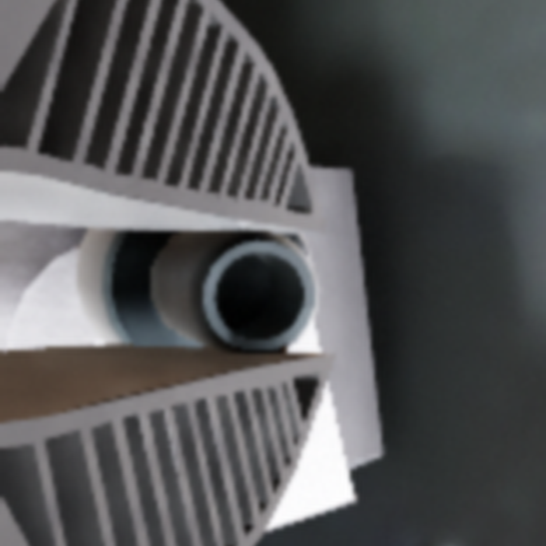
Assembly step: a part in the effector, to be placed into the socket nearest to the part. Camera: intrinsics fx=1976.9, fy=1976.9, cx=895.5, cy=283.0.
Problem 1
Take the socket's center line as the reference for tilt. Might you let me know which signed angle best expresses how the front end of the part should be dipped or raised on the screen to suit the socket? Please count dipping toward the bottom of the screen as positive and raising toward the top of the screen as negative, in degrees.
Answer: +4°
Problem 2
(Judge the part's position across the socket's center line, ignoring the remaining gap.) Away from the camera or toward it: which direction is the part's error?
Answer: Away from the camera.
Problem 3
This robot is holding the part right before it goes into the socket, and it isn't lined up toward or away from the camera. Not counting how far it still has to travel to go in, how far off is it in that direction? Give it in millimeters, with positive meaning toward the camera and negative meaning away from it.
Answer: -3 mm
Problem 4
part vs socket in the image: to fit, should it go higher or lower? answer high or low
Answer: low
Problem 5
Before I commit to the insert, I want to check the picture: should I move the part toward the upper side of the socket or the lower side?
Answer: Move it toward the lower side in the picture.
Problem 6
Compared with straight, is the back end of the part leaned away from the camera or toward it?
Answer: Toward the camera
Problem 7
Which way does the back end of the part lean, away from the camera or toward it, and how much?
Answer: Toward the camera, 8 degrees.
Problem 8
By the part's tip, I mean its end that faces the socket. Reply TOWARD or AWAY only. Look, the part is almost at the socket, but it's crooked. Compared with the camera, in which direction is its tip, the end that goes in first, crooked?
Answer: AWAY
